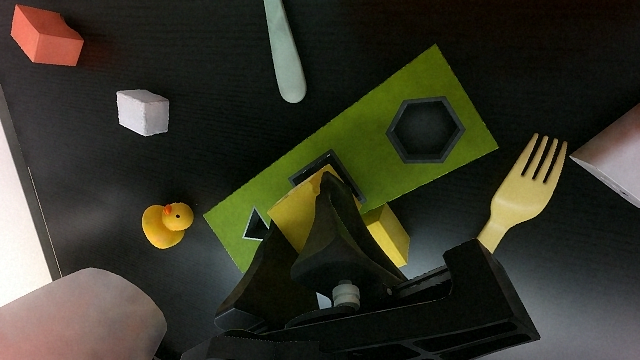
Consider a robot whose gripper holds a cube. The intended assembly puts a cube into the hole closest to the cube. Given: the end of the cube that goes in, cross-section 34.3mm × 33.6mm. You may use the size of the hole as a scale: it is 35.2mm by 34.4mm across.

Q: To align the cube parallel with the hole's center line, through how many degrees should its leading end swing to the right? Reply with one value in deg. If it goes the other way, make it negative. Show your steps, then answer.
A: Leading end at x=325, y=197
30 mm back along its center line: x=309, y=218
If it were straight, that would be at x=305, y=216
The difference has a component of 3.6 px to the right
At about 1.72 px/mm, that's 3.6 / 1.72 = 2.1 mm
Its tail end leans asin(2.1 / 30) = 4° that way, so its leading end points to the left
=> 4
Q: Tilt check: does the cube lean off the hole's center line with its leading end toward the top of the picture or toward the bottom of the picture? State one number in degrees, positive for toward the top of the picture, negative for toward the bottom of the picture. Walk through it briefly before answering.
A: Leading end at x=325, y=197
30 mm back along its center line: x=309, y=218
If it were straight, that would be at x=305, y=216
The difference has a component of 1.6 px toward the bottom of the picture
At about 1.69 px/mm, that's 1.6 / 1.69 = 0.9 mm
Its tail end leans asin(0.9 / 30) = 2° that way, so its leading end points toward the top of the picture
=> 2
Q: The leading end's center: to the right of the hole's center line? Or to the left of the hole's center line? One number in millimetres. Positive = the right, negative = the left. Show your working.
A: Leading end at x=325, y=197, hole at x=325, y=189
Gap along the axis ≈ 3.1 mm
Pushed straight in, it lands at x=326, y=195
Its miss has a component of 1.7 px to the right
Scale that way ≈ 1.46 px/mm
Offset = 1.7 / 1.46 = 1.2 mm
=> 1.2
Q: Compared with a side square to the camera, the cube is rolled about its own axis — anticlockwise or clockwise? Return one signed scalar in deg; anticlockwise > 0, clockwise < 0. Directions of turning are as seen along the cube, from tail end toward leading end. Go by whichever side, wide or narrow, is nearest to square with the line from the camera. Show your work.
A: Across its leading end, its midline runs from x=309, y=176 to x=340, y=217
Square to the camera, that would run from x=304, y=181 to x=346, y=213
So it's rolled about 18° clockwise
=> -18
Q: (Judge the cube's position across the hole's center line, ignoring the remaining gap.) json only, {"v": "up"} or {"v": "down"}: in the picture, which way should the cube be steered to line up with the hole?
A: {"v": "up"}
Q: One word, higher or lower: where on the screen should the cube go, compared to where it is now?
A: higher
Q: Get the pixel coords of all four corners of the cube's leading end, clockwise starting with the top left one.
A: x=290, y=189, x=330, y=162, x=362, y=205, x=320, y=229
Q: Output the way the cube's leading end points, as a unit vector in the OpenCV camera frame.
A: [0.30, -0.32, 0.90]
